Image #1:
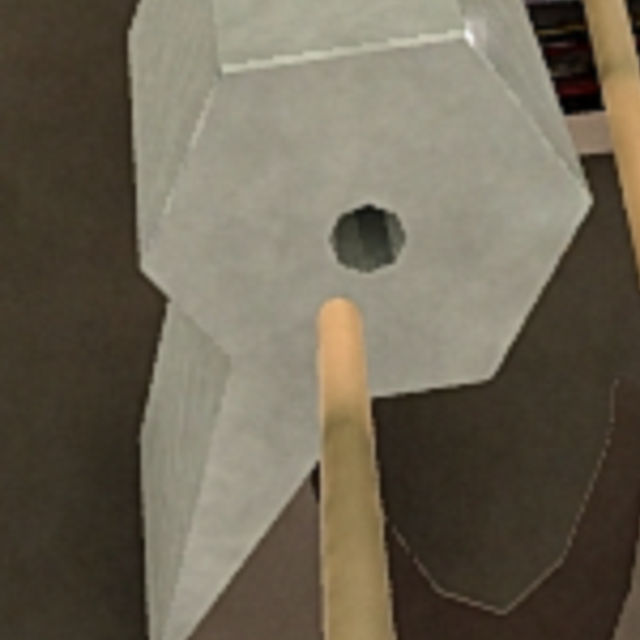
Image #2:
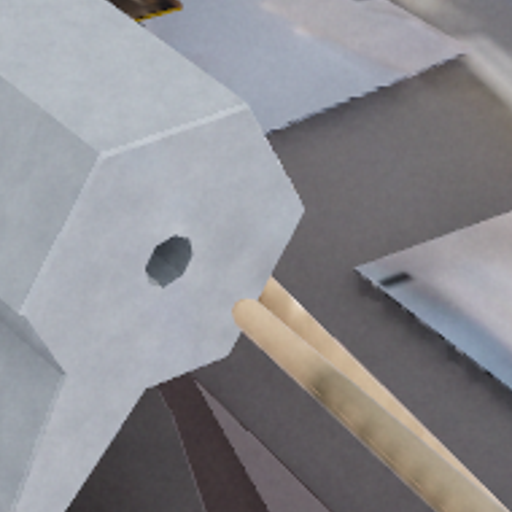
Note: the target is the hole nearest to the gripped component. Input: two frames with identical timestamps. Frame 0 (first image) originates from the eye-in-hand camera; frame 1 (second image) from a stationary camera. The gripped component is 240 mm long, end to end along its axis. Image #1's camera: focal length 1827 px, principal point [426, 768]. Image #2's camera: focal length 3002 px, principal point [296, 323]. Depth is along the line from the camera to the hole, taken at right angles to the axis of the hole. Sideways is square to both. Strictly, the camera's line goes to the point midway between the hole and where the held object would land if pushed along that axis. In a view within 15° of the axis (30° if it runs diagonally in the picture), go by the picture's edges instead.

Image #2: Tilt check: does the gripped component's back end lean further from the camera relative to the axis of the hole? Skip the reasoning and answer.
no
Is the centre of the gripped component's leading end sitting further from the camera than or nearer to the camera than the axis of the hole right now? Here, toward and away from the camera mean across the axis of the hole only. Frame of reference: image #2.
nearer
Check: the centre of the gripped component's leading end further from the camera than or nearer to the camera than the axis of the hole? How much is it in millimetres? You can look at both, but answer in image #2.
nearer, 6.0 mm
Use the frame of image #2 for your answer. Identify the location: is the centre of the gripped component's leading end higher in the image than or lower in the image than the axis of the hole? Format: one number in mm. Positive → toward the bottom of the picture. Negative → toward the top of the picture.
-0.9
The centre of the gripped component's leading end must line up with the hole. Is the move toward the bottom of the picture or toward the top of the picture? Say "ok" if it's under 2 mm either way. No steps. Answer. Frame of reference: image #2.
ok
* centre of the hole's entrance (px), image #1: [367, 239]
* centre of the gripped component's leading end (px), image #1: [338, 308]
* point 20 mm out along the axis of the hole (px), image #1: [397, 388]
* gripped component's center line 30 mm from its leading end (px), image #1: [356, 585]
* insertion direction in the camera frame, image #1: [-0.13, -0.75, 0.65]
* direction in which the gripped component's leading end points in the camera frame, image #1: [-0.07, -0.75, 0.66]
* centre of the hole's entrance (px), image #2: [169, 261]
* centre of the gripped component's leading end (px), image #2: [240, 307]
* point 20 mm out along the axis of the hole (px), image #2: [287, 356]
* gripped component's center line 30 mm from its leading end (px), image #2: [419, 466]
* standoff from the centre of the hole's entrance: 16.0 mm
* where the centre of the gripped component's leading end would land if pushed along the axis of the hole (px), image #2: [145, 231]
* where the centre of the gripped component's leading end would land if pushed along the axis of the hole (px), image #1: [318, 191]
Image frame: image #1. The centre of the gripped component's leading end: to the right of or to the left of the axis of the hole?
left
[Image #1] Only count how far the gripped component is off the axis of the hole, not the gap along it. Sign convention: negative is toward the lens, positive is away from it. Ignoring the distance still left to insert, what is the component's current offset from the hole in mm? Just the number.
-5.1
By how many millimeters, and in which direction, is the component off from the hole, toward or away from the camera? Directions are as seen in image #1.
5.1 mm toward the camera
